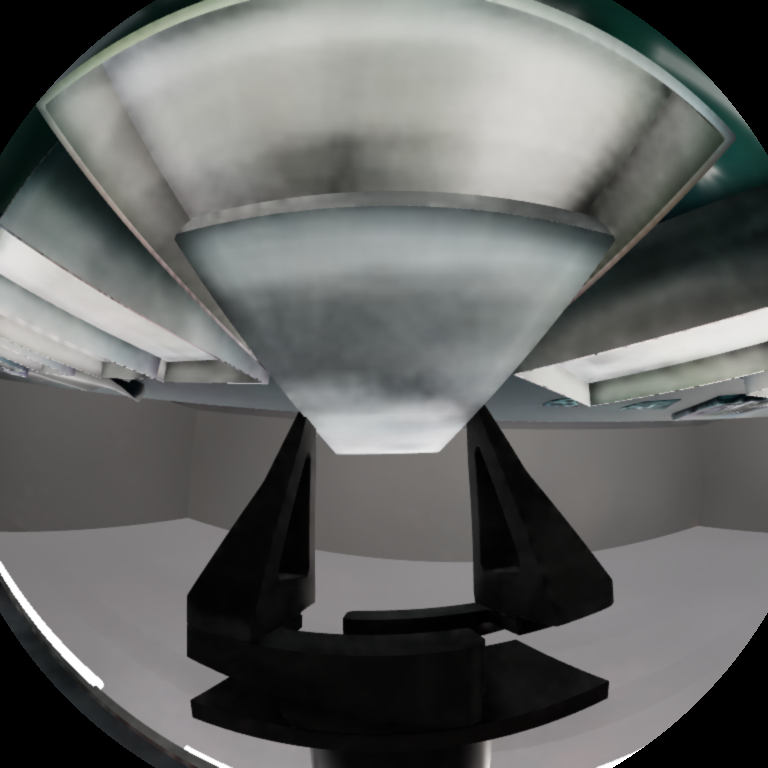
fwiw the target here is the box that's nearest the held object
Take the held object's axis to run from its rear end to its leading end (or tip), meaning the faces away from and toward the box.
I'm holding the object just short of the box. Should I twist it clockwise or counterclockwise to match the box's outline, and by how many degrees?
Clockwise, 3 degrees.
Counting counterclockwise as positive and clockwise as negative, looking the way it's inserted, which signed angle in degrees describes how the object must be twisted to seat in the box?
-3°
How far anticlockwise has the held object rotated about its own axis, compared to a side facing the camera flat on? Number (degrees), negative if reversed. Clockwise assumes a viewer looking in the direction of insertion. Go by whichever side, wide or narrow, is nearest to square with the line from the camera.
-2
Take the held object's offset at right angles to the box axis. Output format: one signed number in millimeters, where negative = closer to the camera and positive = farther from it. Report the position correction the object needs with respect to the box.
-15.9
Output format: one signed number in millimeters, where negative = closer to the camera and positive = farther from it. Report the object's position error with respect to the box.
15.9
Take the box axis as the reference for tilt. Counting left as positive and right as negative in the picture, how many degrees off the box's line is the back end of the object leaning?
-5°
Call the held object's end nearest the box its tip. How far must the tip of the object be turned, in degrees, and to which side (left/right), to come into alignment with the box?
5 degrees, right
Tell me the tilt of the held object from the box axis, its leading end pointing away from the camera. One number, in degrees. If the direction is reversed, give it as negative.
8
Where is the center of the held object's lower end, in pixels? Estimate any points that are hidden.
(391, 401)
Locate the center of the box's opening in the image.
(366, 319)
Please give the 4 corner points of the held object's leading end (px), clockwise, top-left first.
(185, 217), (601, 216), (439, 444), (338, 446)
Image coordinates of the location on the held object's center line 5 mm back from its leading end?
(391, 415)
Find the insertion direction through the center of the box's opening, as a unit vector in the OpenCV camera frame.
[0.07, -0.97, 0.25]
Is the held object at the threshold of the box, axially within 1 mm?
no
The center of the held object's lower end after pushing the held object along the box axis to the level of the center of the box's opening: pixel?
(395, 340)
